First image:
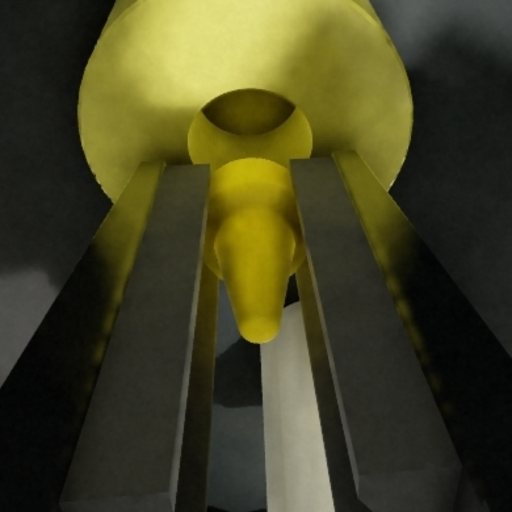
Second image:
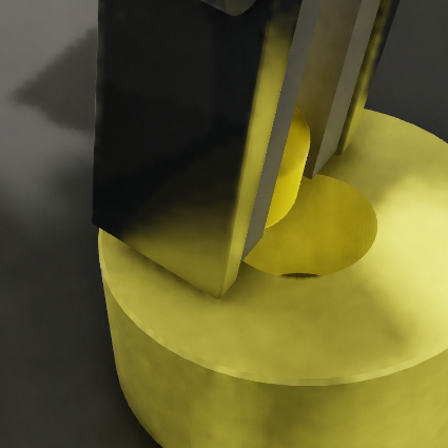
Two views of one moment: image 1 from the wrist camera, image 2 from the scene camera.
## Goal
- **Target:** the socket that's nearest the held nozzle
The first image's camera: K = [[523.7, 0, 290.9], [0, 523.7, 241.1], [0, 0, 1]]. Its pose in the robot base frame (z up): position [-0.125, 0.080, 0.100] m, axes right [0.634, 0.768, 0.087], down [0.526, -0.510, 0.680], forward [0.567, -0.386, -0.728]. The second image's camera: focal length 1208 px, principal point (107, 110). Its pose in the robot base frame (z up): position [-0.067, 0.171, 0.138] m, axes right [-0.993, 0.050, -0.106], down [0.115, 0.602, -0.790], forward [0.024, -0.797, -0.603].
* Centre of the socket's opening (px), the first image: (250, 146)
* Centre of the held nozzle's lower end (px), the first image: (252, 208)
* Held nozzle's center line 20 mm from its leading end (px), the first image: (256, 269)
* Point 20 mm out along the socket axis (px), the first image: (255, 223)
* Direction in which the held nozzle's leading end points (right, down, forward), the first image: [-0.09, -0.51, 0.85]
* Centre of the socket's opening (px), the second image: (299, 222)
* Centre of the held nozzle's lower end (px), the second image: (226, 181)
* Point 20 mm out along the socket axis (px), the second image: (297, 107)
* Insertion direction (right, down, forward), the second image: [0.11, 0.79, 0.60]
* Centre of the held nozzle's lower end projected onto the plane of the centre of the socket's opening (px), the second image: (227, 192)
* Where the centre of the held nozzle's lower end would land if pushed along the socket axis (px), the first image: (252, 200)
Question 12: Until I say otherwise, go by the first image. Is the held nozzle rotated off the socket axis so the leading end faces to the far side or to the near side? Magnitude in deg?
12.2° to the far side
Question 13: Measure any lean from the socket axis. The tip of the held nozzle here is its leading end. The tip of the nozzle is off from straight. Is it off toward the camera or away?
away
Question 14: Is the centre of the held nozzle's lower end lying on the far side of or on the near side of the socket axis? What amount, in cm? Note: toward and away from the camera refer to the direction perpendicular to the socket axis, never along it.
1.2 cm to the far side
